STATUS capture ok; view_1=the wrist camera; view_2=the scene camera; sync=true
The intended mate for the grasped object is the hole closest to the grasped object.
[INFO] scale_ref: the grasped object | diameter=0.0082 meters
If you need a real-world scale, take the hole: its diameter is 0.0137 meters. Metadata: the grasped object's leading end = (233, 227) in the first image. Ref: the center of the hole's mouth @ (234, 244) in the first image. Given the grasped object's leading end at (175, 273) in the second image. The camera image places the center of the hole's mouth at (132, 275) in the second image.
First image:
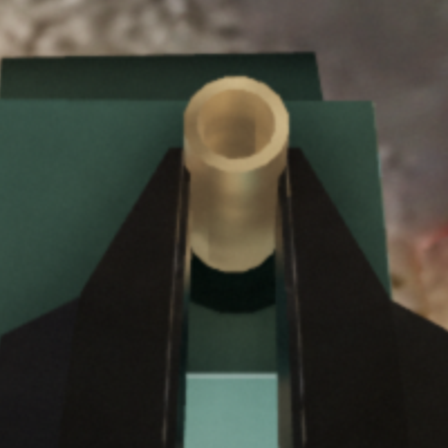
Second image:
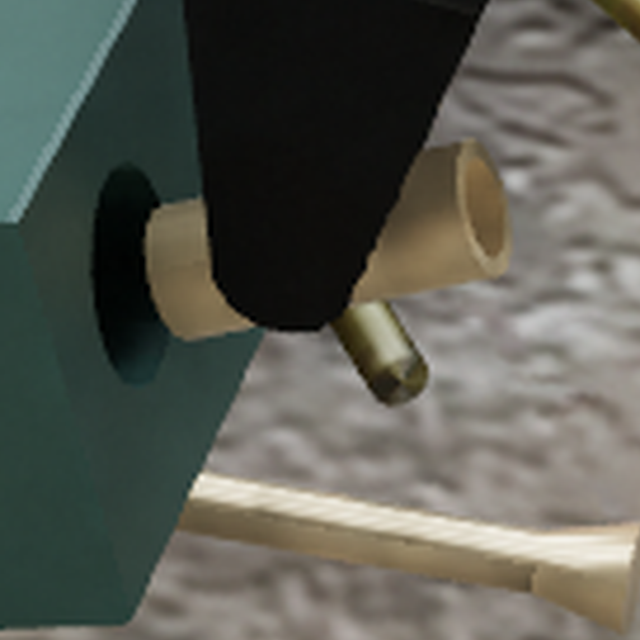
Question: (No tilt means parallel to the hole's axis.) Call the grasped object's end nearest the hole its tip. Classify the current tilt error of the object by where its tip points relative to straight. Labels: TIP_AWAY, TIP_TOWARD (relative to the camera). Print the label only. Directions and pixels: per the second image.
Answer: TIP_AWAY

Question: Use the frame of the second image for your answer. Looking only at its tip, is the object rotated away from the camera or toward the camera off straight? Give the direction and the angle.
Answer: Away from the camera, 3°

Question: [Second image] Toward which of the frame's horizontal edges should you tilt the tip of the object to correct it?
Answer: Toward the top edge

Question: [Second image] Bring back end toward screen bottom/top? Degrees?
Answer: Toward screen bottom, 8°
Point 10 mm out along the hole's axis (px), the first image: (238, 183)
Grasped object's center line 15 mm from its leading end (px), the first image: (235, 154)
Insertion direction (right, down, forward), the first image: [-0.02, 0.66, 0.75]
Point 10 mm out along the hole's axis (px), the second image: (285, 267)
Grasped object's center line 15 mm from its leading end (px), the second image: (397, 226)
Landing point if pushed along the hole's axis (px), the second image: (134, 275)
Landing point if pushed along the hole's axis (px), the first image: (232, 243)
